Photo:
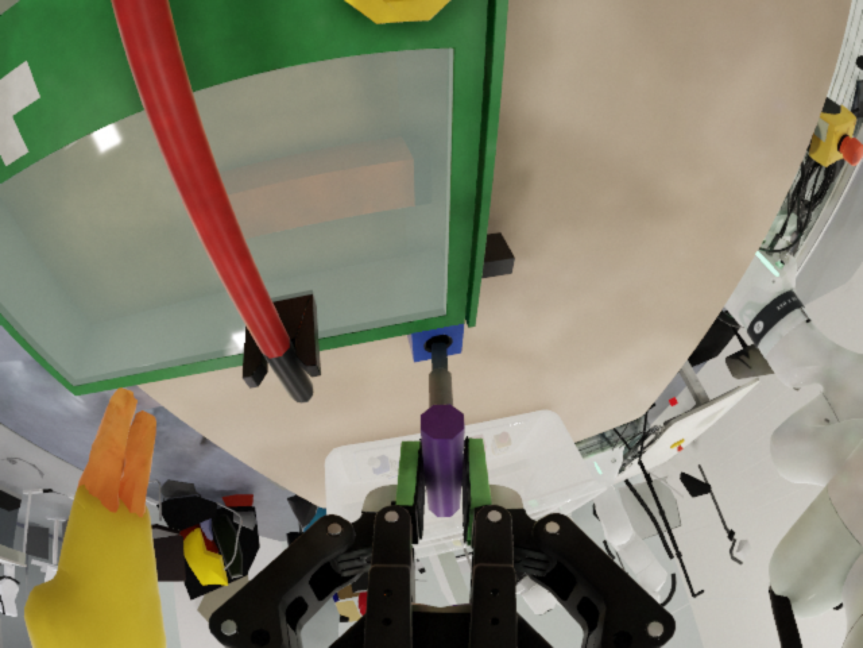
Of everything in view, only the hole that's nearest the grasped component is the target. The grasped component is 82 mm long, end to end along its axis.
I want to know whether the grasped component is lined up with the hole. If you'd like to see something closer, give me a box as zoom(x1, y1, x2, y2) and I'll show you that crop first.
zoom(380, 300, 520, 440)
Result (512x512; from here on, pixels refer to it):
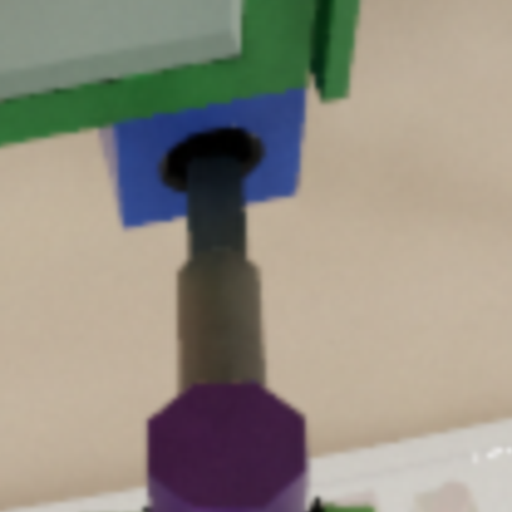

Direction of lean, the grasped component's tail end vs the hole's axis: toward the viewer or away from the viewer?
Toward

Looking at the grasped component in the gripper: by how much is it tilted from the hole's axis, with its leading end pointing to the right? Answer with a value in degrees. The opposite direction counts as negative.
10

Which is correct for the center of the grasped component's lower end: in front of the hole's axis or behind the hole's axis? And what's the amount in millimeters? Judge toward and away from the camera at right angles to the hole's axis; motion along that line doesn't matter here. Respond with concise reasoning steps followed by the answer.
Leading end at (214, 170), hole at (211, 161)
Gap along the axis ≈ 1.9 mm
Pushed straight in, it lands at (211, 160)
Its miss has a component of 0.7 px toward the viewer
Scale that way ≈ 3.81 px/mm
Offset = 0.7 / 3.81 = 0.2 mm
So: In front, 0.2 mm
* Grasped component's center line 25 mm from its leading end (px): (219, 297)
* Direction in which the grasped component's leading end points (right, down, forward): [-0.01, -0.64, 0.77]
